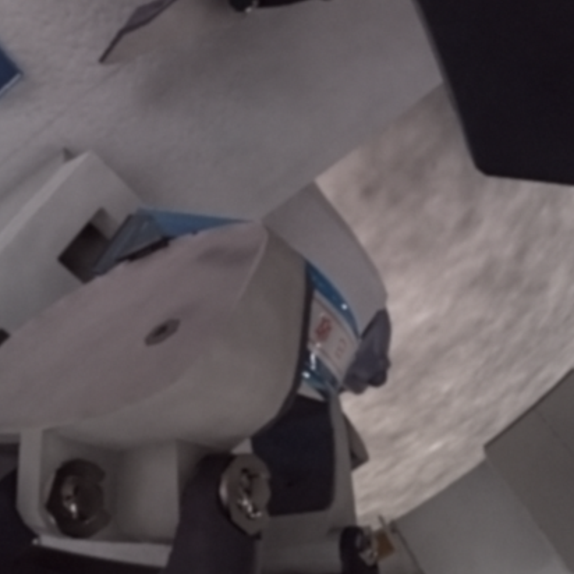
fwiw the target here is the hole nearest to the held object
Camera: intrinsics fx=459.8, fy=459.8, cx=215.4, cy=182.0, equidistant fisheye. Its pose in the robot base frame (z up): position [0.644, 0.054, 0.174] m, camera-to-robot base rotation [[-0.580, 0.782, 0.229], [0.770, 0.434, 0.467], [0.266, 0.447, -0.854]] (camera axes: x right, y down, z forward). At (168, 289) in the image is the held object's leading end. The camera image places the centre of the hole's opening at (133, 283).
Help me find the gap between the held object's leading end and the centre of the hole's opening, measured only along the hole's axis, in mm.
25
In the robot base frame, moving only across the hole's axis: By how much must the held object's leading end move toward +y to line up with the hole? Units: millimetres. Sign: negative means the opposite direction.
0
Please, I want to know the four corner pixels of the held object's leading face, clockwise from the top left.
(128, 212), (233, 306), (203, 354), (89, 266)
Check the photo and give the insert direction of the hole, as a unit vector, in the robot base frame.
[0.58, 0.00, -0.81]
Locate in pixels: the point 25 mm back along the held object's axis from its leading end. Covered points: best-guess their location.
(222, 304)
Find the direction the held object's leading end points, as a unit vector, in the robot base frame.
[0.57, -0.07, -0.82]
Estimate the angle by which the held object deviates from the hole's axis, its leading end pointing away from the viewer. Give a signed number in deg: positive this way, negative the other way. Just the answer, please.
-4
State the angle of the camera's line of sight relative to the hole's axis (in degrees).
24
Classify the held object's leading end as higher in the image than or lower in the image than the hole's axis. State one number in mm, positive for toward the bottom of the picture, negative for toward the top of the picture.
-1
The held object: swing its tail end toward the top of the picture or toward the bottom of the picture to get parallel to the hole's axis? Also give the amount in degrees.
1° up
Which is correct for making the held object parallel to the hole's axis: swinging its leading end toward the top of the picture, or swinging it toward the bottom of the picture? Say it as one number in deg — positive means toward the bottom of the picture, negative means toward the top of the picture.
1
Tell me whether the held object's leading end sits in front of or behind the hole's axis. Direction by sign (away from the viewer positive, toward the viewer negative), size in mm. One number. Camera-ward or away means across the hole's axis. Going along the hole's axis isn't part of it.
0
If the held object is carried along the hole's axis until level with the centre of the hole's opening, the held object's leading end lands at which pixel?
(133, 281)
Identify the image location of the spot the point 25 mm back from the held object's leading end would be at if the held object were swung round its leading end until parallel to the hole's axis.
(217, 300)
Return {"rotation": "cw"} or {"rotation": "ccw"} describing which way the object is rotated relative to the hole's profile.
{"rotation": "ccw"}
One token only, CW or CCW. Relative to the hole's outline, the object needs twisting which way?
CW
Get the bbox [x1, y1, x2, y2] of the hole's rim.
[55, 205, 202, 352]
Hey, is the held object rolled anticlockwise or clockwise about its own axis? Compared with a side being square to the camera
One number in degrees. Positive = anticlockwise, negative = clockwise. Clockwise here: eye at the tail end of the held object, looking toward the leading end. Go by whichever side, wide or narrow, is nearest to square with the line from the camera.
-20
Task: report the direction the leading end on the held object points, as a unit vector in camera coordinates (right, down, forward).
[-0.60, 0.04, 0.80]
